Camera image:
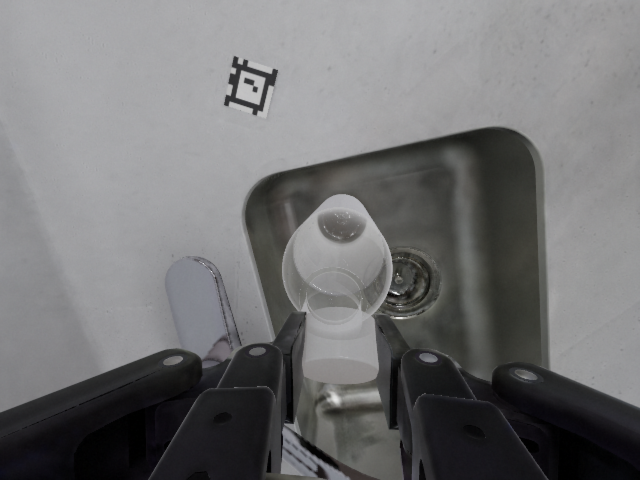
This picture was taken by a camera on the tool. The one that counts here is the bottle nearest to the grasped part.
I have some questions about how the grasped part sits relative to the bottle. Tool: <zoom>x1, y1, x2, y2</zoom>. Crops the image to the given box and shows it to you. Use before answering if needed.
<zoom>280, 220, 460, 400</zoom>
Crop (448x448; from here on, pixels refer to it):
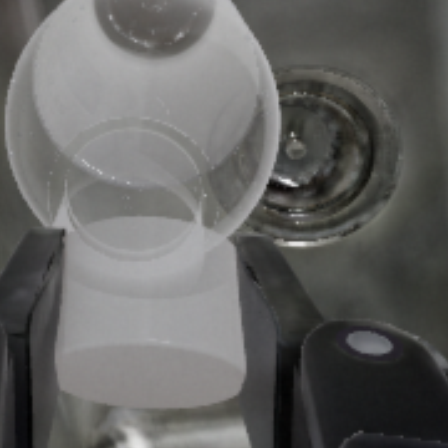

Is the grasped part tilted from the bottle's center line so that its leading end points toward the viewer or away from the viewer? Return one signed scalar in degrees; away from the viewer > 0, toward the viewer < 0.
-34

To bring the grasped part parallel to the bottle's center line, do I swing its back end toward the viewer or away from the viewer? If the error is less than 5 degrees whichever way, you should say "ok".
Toward

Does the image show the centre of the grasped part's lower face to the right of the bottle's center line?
Yes

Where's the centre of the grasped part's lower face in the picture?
[146, 261]

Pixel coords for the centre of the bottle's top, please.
[132, 201]

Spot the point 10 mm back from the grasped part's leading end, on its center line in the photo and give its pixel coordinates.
[145, 325]

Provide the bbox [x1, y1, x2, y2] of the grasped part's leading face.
[54, 216, 240, 299]

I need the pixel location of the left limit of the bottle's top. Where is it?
[46, 194]

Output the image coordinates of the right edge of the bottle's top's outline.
[219, 209]

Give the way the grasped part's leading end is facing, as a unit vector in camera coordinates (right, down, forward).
[0.06, -0.73, 0.68]

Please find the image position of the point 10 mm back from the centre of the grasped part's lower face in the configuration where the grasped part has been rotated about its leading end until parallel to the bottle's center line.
[144, 298]

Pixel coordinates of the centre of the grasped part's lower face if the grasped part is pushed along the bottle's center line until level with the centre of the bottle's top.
[149, 203]
